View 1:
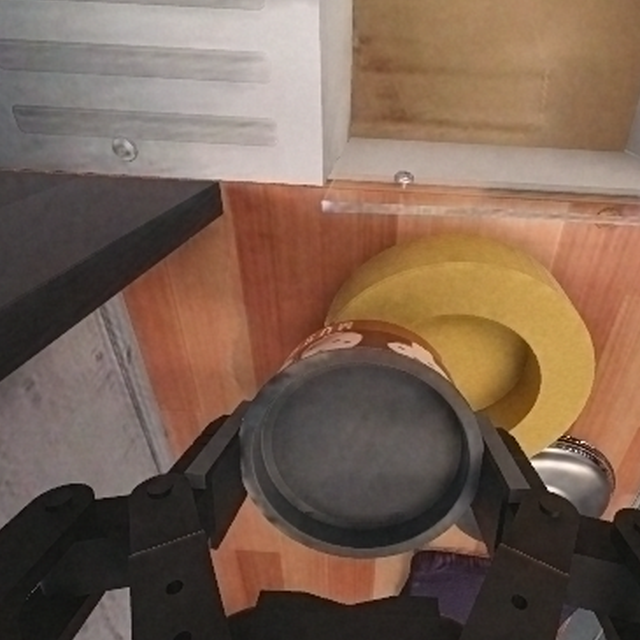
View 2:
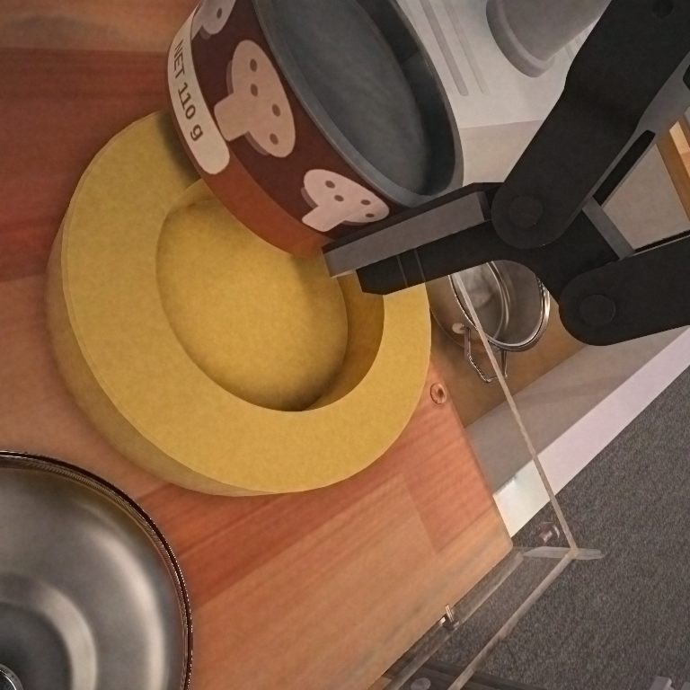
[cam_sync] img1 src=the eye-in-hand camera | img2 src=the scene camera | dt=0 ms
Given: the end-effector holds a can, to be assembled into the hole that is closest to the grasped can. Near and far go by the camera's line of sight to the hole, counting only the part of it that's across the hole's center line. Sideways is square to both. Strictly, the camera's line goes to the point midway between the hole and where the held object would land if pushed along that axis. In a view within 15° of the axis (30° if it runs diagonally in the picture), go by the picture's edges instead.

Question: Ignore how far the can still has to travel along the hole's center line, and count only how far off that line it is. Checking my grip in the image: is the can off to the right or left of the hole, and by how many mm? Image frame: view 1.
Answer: Left, 30.4 mm
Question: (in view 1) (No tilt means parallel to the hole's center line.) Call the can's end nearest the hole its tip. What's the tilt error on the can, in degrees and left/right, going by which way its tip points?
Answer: 2° left
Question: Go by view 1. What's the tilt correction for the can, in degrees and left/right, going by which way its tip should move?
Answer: 2° right
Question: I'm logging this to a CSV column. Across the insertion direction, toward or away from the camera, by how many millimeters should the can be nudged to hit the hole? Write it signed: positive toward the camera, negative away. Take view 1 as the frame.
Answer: -7.1
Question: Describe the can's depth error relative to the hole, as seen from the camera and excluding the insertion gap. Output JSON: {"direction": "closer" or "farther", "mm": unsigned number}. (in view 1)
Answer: {"direction": "closer", "mm": 7.1}
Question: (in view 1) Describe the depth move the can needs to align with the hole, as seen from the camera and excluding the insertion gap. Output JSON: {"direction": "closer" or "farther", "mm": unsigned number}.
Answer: {"direction": "farther", "mm": 7.1}
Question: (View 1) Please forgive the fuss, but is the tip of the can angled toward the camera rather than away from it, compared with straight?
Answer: No
